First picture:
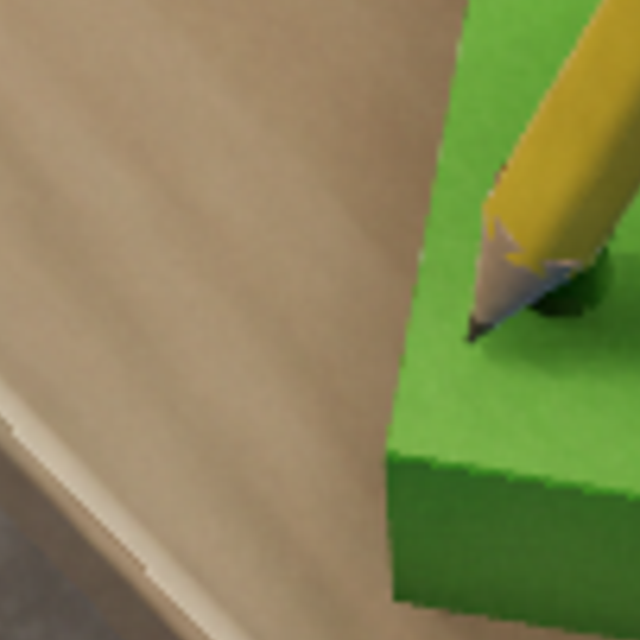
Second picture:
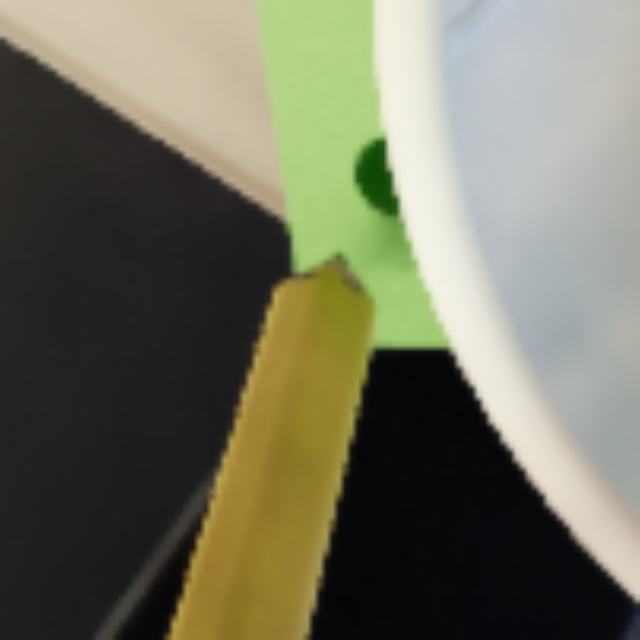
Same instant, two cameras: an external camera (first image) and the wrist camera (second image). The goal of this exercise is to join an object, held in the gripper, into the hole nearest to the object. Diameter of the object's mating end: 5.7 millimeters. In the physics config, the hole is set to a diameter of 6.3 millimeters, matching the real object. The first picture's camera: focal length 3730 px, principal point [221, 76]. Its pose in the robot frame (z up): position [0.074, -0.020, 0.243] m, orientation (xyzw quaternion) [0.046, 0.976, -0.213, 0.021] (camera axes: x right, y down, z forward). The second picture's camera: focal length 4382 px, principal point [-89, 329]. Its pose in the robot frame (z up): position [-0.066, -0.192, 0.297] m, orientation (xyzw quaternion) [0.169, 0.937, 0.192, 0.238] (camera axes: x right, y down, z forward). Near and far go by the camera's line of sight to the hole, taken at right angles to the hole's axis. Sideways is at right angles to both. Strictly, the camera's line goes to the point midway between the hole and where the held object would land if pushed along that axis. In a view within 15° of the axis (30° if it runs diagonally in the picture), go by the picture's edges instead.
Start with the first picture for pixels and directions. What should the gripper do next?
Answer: Tilt the object's rear end 16 degrees to the left and 7 degrees nearer to the camera, pivoting on its leading end. Move the object 5 mm to the right and 5 mm further from the camera. Then push it straight in.
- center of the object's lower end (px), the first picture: [469, 340]
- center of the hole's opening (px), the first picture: [561, 270]
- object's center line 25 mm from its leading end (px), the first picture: [594, 140]
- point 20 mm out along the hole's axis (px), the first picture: [570, 140]
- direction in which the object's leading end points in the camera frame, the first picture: [-0.22, 0.50, 0.84]
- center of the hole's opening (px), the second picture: [397, 177]
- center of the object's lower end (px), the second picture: [339, 256]
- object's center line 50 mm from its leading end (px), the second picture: [280, 482]
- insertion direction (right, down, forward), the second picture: [0.38, -0.44, 0.81]
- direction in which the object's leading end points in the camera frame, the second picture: [0.16, -0.29, 0.94]
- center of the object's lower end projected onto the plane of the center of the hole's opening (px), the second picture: [343, 251]
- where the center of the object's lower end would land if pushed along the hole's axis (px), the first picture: [469, 345]
